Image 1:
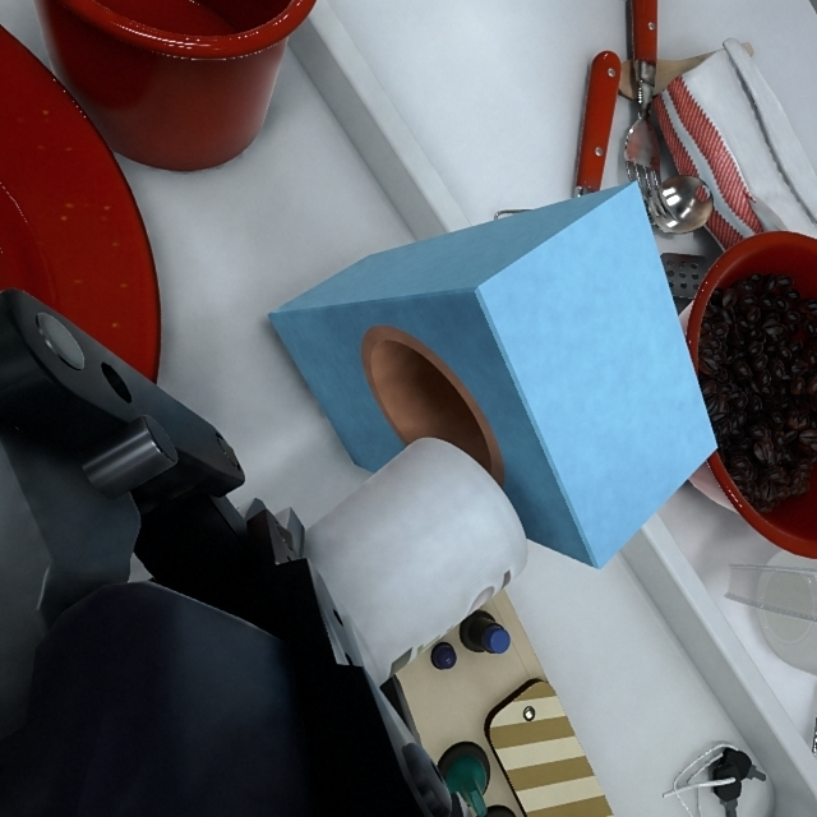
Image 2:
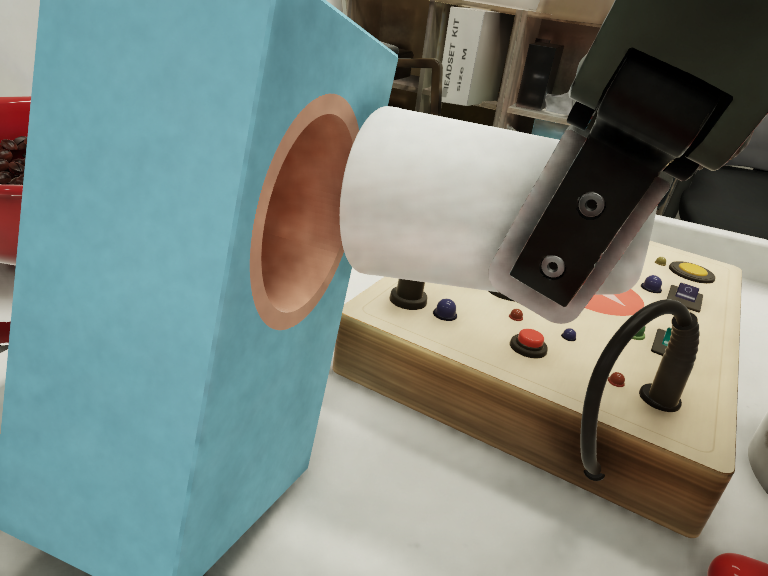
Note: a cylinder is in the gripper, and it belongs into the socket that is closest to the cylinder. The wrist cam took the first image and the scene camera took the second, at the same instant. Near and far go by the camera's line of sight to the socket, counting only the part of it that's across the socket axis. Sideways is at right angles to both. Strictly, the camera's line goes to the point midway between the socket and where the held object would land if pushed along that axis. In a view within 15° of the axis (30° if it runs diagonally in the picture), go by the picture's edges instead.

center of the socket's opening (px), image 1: [426, 416]
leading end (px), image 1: [463, 508]
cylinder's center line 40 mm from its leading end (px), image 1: [348, 600]
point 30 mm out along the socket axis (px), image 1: [340, 481]
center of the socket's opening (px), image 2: [314, 216]
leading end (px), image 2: [377, 192]
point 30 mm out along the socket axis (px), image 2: [432, 248]
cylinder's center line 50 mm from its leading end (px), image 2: [562, 222]
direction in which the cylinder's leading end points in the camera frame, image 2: [-0.91, -0.21, 0.35]
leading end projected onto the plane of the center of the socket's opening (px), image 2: [356, 186]
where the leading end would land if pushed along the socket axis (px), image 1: [479, 494]
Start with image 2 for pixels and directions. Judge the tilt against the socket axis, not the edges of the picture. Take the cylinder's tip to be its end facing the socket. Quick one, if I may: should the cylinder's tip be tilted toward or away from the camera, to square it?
Toward
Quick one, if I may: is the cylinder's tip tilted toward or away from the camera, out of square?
Away
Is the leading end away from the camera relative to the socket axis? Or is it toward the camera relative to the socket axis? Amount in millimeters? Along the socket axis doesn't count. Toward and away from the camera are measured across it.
away, 24.3 mm
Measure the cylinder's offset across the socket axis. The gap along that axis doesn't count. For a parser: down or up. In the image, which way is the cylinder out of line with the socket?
up
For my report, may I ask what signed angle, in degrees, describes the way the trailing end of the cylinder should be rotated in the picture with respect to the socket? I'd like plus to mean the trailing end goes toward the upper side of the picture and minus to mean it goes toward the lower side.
-4°
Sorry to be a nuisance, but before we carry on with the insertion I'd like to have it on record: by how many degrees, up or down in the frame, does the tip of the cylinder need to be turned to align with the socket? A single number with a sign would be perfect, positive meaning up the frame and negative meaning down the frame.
+4°
